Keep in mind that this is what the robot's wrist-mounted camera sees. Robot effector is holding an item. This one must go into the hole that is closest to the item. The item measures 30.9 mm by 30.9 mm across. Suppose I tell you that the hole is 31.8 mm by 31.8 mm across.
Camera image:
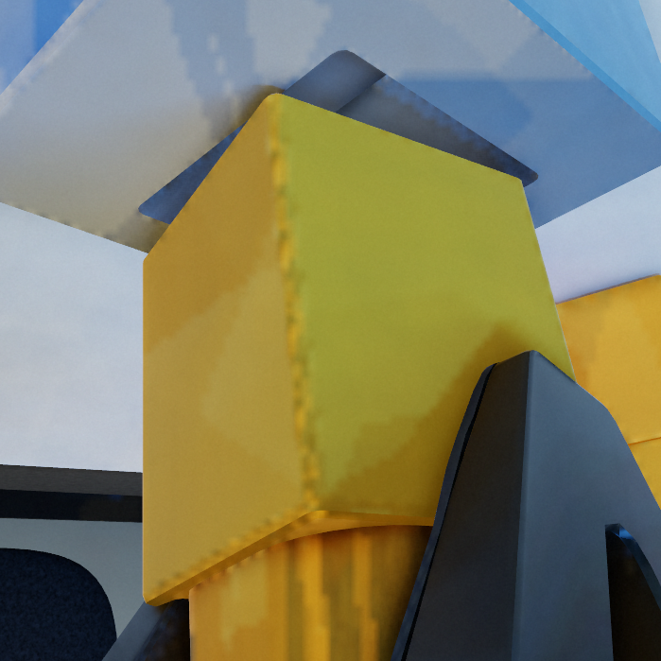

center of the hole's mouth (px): (339, 193)
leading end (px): (325, 221)
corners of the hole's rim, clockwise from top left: (133, 210), (342, 45), (543, 177), (338, 288)
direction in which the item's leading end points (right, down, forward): [-0.10, -0.87, 0.49]
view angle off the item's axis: 55°
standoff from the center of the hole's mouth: 2.4 mm
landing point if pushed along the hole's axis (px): (323, 203)
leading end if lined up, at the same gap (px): (342, 212)
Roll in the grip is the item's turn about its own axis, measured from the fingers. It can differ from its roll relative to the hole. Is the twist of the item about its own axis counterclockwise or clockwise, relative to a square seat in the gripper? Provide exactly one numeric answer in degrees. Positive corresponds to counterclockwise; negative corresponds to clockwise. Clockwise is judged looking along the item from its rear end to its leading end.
13
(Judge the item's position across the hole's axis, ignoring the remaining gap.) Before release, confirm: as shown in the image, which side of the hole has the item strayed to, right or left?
Left
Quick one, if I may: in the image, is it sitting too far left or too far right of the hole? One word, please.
left
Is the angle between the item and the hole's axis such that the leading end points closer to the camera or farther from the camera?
farther
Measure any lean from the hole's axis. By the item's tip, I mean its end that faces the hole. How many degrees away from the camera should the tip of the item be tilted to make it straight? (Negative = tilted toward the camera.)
-3°
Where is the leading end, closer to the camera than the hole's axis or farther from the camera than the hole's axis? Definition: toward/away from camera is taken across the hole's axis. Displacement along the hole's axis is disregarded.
farther
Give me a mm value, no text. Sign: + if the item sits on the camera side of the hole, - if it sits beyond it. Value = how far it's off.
-1.5
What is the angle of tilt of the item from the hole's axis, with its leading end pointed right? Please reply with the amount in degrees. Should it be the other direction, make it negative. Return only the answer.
-1
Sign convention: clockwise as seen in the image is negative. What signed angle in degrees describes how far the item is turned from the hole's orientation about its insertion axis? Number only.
12
